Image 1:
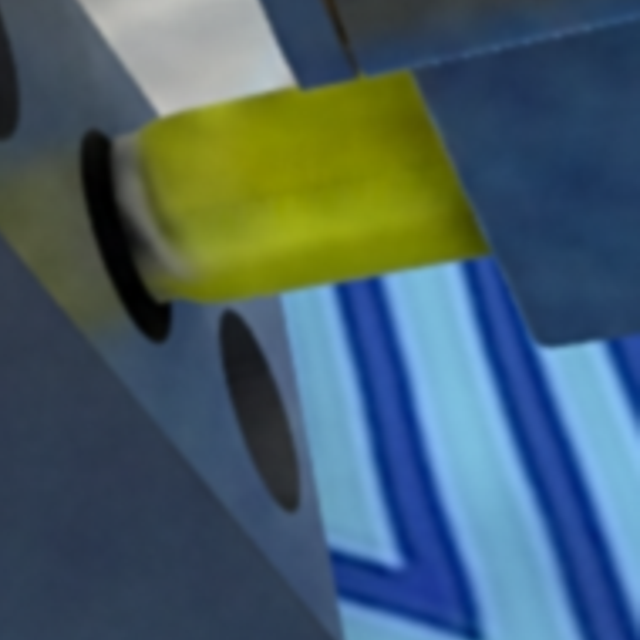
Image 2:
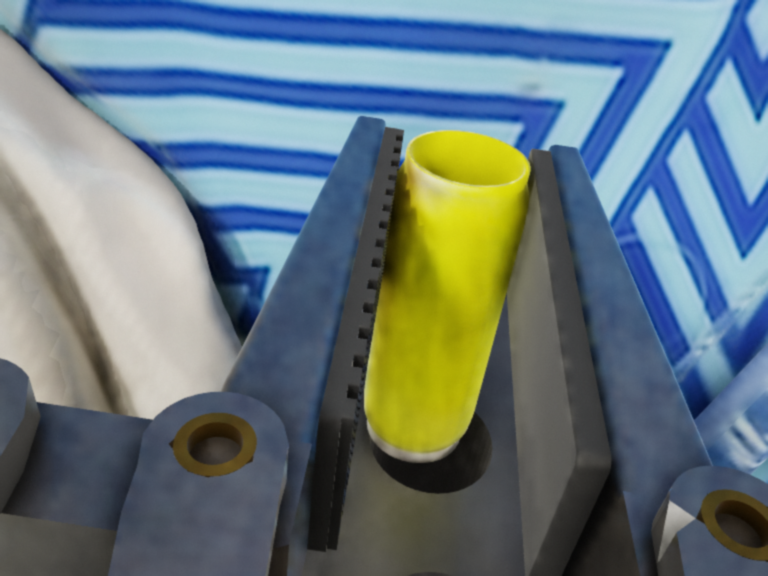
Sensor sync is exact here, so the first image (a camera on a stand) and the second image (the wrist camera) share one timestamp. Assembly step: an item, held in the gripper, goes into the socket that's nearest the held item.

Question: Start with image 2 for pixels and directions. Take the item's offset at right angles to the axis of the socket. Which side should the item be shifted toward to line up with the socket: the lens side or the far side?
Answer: the lens side
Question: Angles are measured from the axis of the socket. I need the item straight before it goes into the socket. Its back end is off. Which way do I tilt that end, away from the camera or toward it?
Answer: Toward the camera.
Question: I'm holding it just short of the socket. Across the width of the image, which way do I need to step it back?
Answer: To the right.
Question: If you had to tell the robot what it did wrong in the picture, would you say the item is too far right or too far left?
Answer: I'd say it's too far left.
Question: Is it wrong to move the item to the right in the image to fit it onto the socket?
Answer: No
